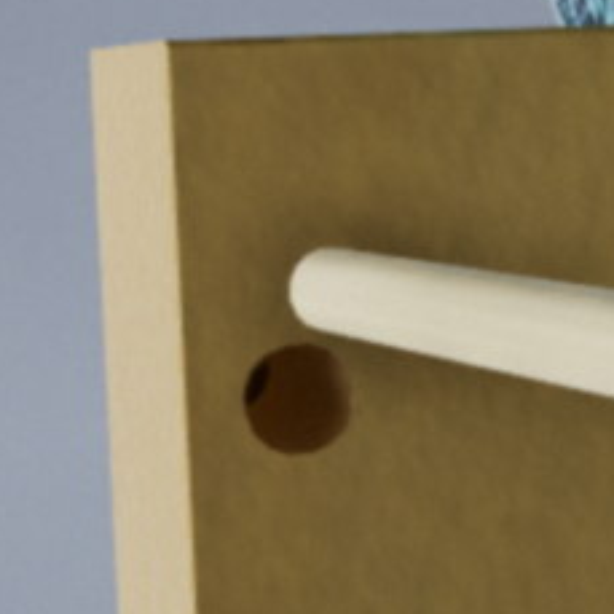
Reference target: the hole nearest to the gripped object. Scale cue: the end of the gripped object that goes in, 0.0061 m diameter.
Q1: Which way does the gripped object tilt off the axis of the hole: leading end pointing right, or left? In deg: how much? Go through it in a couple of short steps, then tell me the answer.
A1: Leading end at (322, 287)
30 mm back along its center line: (510, 323)
If it were straight, that would be at (423, 313)
The difference has a component of 89.2 px right
At about 15.21 px/mm, that's 89.2 / 15.21 = 5.9 mm
Its rear end leans asin(5.9 / 30) = 11° that way, so its leading end points left
So: 11 degrees left
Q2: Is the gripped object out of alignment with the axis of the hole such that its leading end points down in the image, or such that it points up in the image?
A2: up
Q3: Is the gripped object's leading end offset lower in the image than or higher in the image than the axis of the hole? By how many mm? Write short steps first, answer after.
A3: Leading end at (322, 287), hole at (299, 399)
Gap along the axis ≈ 9.7 mm
Pushed straight in, it lands at (295, 281)
Its miss has a component of 118.6 px up in the image
Scale that way ≈ 13.22 px/mm
Offset = 118.6 / 13.22 = 9.0 mm
So: 9.0 mm higher
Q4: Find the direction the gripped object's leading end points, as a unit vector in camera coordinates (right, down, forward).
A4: [-0.50, -0.07, 0.86]
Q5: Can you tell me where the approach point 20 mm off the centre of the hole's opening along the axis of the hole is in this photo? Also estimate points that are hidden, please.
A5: (358, 424)
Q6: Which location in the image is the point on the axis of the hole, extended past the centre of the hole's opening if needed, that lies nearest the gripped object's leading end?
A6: (326, 411)
